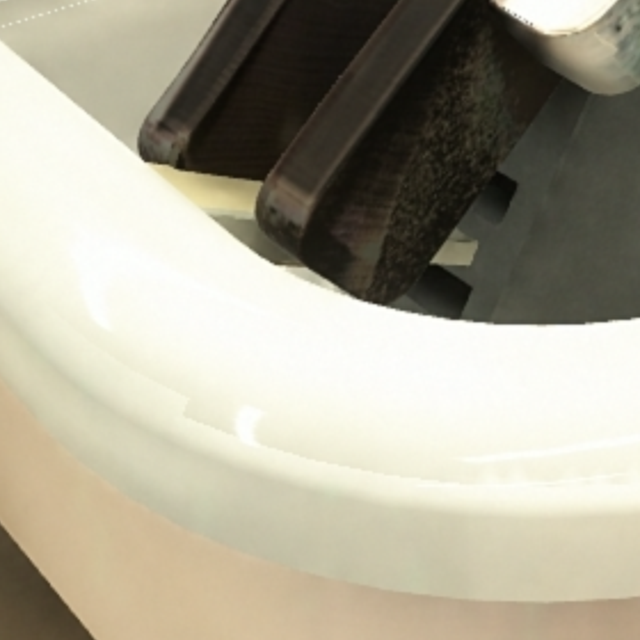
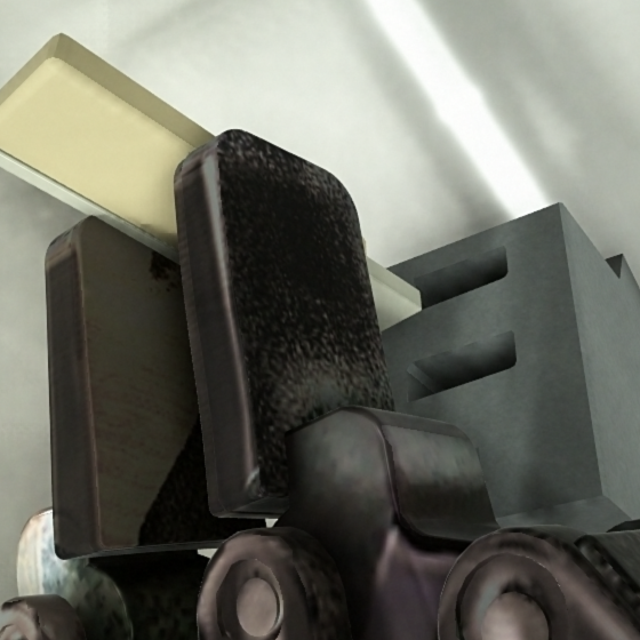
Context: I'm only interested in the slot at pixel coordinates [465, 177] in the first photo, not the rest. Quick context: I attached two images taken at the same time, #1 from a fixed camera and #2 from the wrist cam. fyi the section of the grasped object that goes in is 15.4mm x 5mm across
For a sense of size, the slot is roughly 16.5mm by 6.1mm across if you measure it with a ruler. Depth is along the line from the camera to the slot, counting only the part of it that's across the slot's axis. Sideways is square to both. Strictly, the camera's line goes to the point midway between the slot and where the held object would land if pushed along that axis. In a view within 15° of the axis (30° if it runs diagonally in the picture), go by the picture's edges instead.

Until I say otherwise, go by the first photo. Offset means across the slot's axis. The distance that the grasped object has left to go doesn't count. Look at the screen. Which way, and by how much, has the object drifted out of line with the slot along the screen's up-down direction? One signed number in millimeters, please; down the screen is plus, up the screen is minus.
+7.2 mm
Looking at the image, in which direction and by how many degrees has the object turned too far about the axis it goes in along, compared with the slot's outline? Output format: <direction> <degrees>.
counterclockwise 3.3
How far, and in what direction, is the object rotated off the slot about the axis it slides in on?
3.3 degrees counterclockwise
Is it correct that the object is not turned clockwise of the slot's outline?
Yes
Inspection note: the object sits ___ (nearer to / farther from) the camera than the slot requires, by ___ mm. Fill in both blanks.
Nearer to, 4.2 mm
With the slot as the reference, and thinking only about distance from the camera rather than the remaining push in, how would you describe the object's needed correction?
Further from the camera
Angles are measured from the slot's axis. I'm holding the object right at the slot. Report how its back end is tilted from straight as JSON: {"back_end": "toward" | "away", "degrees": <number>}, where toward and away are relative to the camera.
{"back_end": "toward", "degrees": 8.3}
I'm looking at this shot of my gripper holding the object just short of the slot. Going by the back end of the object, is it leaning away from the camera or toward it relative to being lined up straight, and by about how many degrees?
Toward the camera, 8.3°
